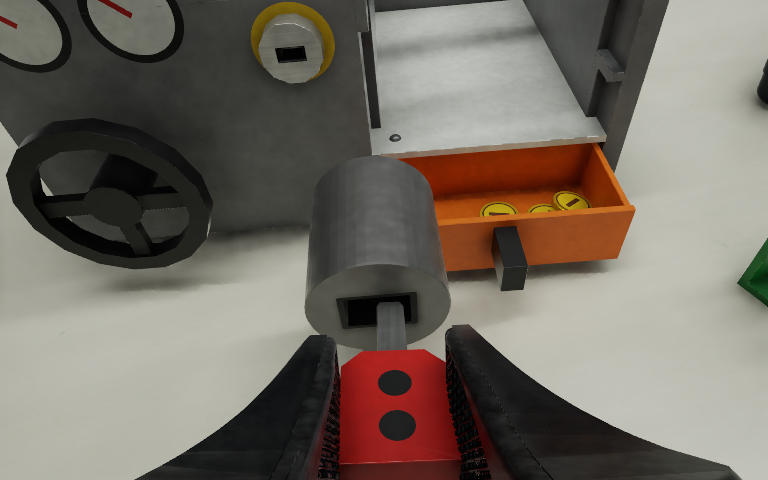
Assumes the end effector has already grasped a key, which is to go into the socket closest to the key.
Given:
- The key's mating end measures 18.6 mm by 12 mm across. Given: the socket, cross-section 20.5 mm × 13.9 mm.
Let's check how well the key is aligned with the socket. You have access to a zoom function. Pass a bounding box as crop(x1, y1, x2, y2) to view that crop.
crop(150, 110, 520, 480)
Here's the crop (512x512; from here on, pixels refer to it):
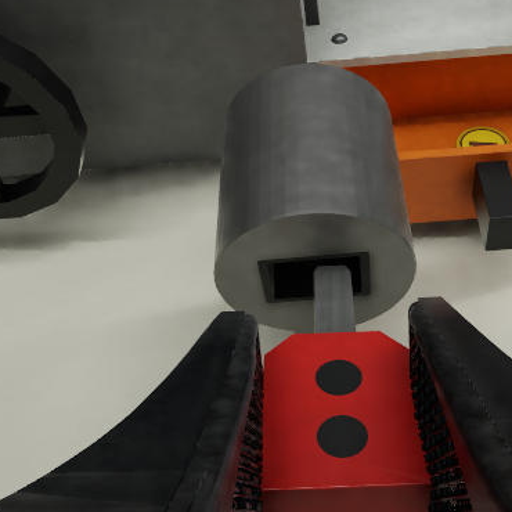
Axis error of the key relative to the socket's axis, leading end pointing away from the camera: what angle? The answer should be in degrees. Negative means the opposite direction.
15
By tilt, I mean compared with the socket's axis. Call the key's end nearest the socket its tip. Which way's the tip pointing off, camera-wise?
Away from the camera.
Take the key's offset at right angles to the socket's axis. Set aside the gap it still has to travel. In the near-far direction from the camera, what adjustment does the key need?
Move it farther from the camera.
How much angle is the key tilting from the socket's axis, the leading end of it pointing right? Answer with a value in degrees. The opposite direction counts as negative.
1
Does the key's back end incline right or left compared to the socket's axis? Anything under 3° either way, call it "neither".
neither
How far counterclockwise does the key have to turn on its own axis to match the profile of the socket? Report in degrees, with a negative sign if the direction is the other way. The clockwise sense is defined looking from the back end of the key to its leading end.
3
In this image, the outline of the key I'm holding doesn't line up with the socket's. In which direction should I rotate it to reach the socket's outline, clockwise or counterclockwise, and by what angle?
Counterclockwise, 3°.
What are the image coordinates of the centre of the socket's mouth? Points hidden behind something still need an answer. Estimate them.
(315, 278)
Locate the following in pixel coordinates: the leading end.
(331, 267)
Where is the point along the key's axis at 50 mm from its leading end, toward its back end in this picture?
(343, 466)
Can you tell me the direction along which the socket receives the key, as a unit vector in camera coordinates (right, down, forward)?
[-0.05, -0.72, 0.69]
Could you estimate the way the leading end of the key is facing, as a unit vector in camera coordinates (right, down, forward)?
[-0.03, -0.53, 0.85]
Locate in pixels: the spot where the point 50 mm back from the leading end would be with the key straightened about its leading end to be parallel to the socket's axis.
(348, 504)
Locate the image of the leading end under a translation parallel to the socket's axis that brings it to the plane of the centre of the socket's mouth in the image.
(330, 261)
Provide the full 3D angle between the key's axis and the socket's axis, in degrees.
15°
